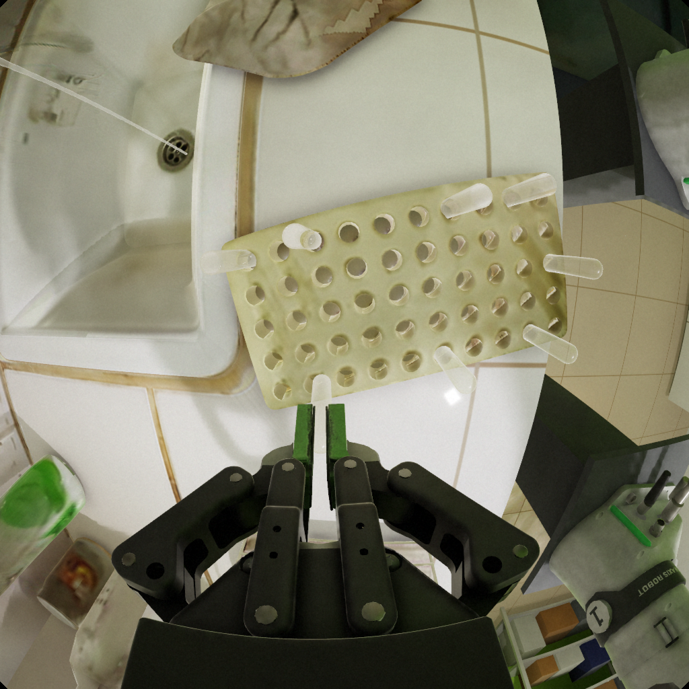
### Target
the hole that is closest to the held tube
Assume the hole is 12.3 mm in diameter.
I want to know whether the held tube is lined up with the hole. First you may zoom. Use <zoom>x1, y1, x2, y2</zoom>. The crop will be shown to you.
<zoom>270, 330, 370, 430</zoom>
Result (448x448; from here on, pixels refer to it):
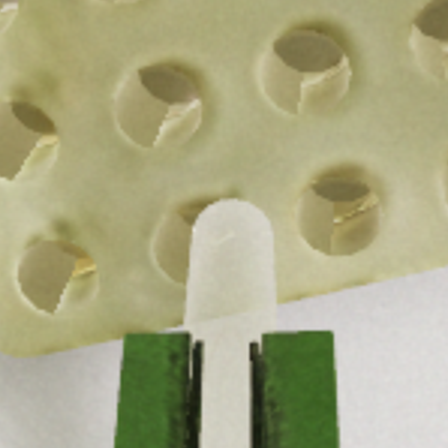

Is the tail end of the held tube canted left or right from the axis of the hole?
Right

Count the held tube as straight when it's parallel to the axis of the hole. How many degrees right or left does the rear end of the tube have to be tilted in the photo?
4.3° left.

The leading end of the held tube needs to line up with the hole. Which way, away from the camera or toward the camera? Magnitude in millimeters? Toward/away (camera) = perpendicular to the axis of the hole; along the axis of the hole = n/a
4.8 mm away

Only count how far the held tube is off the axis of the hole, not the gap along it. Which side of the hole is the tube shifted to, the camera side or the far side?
The camera side, 4.8 mm.
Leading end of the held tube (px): (232, 235)
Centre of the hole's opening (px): (195, 248)
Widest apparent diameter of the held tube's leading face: 81 px
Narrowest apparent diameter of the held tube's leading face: 74 px
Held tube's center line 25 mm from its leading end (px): (230, 315)
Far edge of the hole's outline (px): (186, 286)
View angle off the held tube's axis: 23.2 degrees
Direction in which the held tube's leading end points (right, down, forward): [-0.05, -0.29, 0.96]
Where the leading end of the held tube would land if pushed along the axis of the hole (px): (234, 226)
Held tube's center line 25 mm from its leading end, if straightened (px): (215, 313)
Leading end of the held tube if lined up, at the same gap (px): (193, 257)
